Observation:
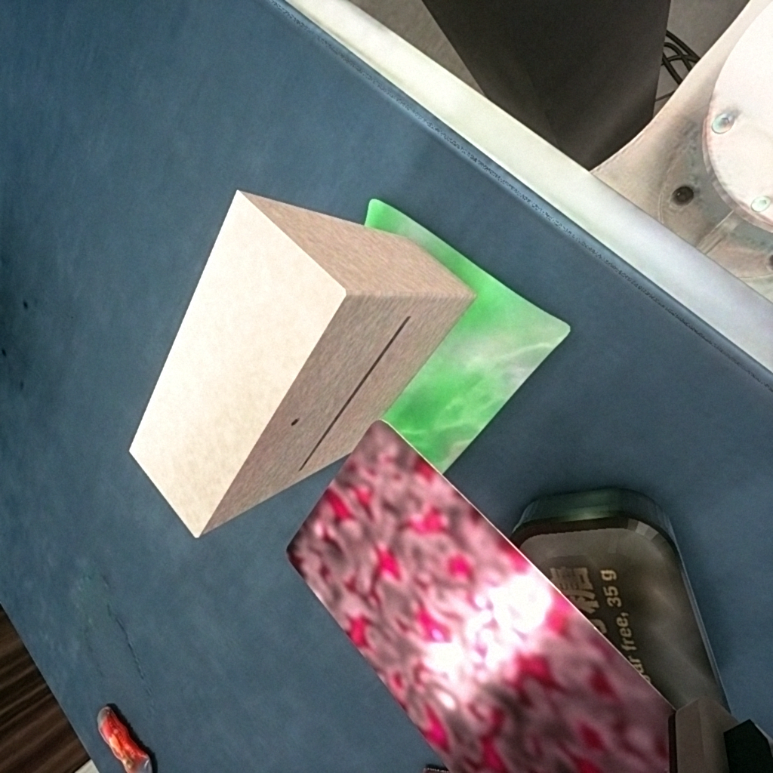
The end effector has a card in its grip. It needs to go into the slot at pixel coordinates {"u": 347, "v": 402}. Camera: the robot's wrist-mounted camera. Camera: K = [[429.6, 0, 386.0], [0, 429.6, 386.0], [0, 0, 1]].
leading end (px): (325, 491)
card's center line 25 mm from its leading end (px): (389, 566)
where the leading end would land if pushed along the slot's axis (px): (287, 448)
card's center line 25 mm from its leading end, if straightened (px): (391, 565)
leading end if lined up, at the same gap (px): (384, 440)
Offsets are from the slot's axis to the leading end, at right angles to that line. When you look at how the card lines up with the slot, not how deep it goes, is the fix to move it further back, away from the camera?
Yes
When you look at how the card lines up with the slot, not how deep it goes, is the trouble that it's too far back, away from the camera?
No
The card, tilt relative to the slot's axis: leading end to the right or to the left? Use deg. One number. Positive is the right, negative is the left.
+1
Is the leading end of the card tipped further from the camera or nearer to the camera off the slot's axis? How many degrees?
further, 5°
